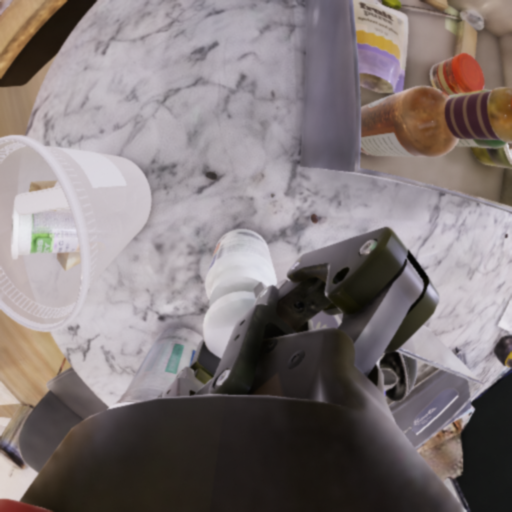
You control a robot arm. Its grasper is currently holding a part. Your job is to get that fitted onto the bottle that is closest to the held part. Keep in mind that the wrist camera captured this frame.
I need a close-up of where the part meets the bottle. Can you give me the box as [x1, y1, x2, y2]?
[150, 260, 300, 410]
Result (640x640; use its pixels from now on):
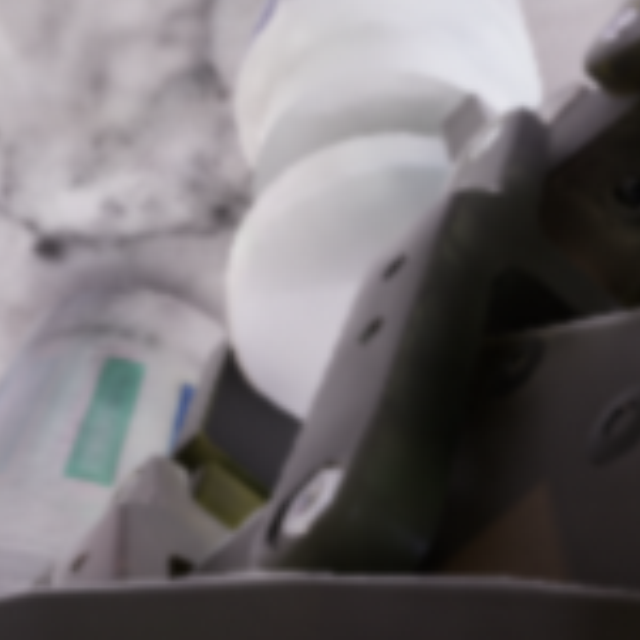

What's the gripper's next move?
Swing the part's back end 8° to the left and 7° further from the camera, pivoting on its leading end. Move the part 8.7 mm nearer to the camera. Then slide it straight on.

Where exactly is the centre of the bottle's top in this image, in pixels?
(388, 192)

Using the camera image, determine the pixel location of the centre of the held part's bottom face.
(388, 280)

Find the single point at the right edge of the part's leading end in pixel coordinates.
(543, 268)

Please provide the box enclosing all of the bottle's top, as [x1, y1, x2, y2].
[252, 69, 522, 299]

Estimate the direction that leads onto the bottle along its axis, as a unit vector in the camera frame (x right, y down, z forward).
[-0.05, -0.35, 0.93]

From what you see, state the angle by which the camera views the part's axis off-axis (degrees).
31

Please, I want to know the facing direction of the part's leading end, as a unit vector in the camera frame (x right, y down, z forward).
[-0.19, -0.24, 0.95]

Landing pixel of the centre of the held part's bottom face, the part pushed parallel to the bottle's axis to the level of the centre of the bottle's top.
(388, 240)
